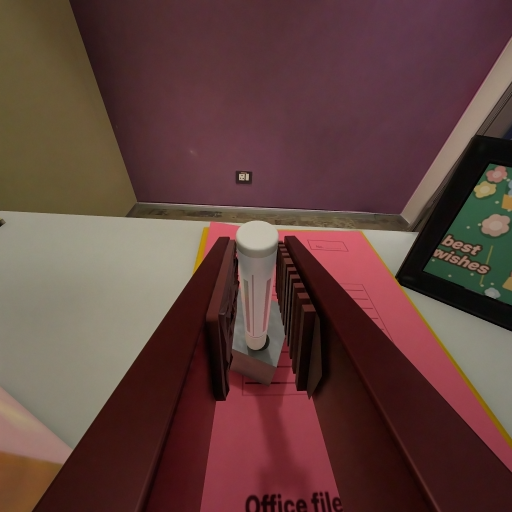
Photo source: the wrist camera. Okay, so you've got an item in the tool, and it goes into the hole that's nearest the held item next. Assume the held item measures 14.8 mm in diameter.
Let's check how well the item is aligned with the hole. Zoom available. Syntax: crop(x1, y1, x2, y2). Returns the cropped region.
crop(200, 280, 300, 380)
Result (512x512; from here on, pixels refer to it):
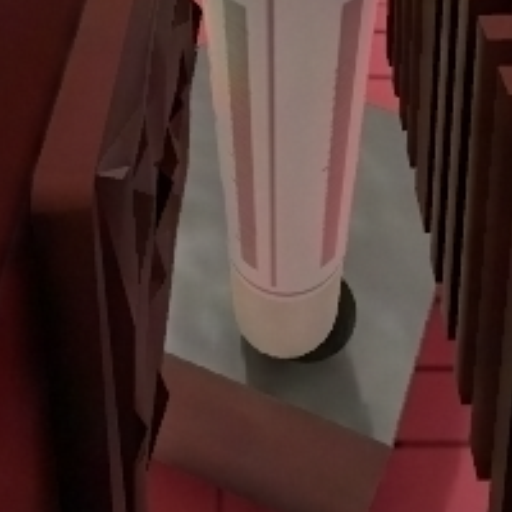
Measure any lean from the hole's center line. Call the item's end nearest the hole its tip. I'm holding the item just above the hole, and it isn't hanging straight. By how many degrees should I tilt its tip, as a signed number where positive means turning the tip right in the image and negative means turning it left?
-2.8°
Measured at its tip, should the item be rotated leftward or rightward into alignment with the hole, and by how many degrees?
Leftward, 2.8°
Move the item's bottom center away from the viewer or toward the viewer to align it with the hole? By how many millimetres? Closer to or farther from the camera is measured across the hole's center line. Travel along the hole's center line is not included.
2 mm away
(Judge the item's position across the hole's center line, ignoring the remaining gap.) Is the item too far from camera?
No
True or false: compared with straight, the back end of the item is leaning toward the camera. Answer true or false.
true
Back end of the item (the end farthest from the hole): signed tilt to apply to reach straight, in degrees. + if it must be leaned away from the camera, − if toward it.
8.3°
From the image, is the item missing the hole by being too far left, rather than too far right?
Yes
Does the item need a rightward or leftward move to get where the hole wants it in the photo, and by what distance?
Rightward, 3 mm
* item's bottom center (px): (285, 305)
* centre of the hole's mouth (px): (303, 309)
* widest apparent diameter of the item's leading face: 106 px
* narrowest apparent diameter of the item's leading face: 103 px
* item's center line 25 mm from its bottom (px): (286, 237)
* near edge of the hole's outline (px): (294, 361)
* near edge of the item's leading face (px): (275, 359)
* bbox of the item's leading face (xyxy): [234, 254, 337, 359]
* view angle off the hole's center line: 26.1°
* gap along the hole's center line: 4 mm
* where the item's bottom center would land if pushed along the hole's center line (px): (283, 319)
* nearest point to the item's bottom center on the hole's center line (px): (306, 294)
